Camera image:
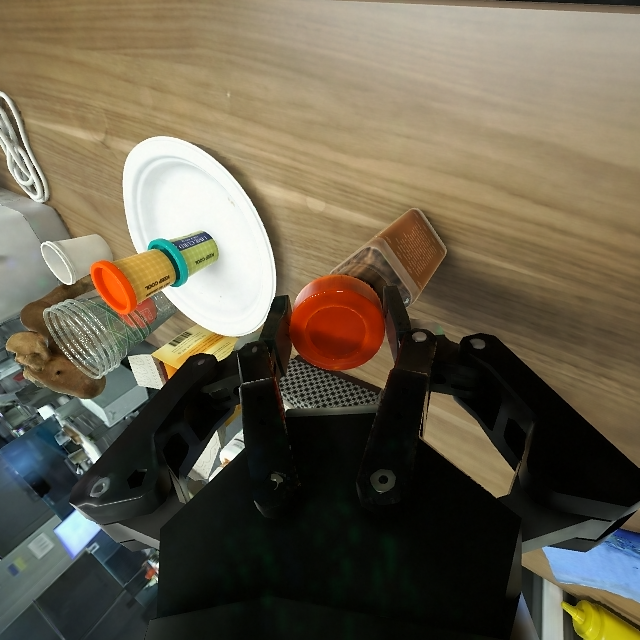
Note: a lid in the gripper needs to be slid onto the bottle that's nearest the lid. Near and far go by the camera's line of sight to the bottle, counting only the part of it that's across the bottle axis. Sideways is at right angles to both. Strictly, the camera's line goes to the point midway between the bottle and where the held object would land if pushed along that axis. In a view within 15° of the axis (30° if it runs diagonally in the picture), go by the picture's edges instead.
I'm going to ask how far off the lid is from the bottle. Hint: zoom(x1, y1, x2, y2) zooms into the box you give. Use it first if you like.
zoom(260, 230, 430, 400)
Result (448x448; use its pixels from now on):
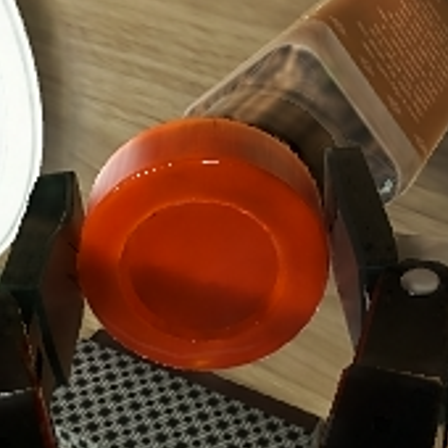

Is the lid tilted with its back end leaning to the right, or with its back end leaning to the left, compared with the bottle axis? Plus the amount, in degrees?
19 degrees right

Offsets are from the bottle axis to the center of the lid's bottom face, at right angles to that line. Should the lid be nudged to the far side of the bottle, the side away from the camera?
Yes

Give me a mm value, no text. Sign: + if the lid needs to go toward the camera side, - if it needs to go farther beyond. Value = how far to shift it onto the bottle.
-3

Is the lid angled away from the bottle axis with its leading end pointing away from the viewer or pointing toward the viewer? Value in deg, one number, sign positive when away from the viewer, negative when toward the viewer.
+19

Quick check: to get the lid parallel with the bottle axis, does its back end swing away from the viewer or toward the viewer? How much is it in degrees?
19 degrees away
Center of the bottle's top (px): (243, 199)
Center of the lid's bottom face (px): (203, 227)
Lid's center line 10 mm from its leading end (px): (202, 254)
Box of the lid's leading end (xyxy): [86, 116, 322, 323]
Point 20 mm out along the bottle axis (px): (197, 247)
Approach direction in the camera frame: [0.50, -0.49, 0.71]
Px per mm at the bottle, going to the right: 4.9
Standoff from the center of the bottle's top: 18 mm
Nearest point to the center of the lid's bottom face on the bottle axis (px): (202, 241)
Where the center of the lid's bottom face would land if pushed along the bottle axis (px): (244, 185)
